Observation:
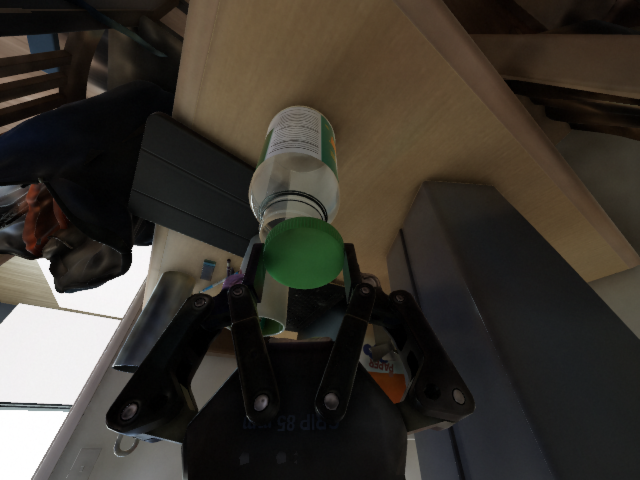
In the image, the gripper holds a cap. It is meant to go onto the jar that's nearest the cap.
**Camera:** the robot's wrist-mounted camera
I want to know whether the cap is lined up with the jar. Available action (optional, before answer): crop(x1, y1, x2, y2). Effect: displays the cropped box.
crop(250, 170, 390, 310)
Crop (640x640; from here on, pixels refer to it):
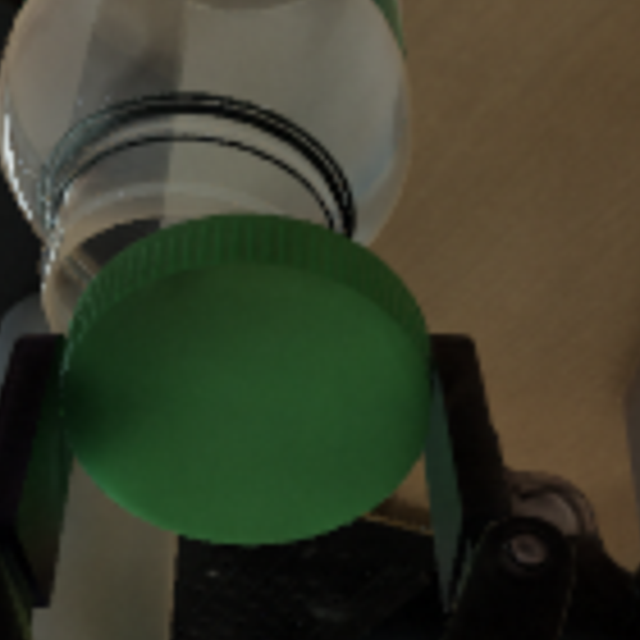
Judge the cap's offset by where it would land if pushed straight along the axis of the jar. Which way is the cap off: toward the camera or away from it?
Away from the camera, 2.8 mm.
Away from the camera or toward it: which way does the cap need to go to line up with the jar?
toward
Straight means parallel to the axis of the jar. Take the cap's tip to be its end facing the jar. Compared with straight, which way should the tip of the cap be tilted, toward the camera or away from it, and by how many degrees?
Toward the camera, 14°
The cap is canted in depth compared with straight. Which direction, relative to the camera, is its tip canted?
Away from the camera
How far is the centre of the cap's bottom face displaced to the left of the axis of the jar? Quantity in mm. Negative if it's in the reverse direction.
-10.8
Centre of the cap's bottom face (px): x=250, y=371
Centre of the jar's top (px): x=188, y=314
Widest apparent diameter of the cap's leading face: 366 px
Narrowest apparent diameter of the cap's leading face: 286 px
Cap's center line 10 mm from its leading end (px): x=248, y=411
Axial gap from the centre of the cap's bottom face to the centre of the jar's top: 8.7 mm
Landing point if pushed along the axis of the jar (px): x=252, y=330
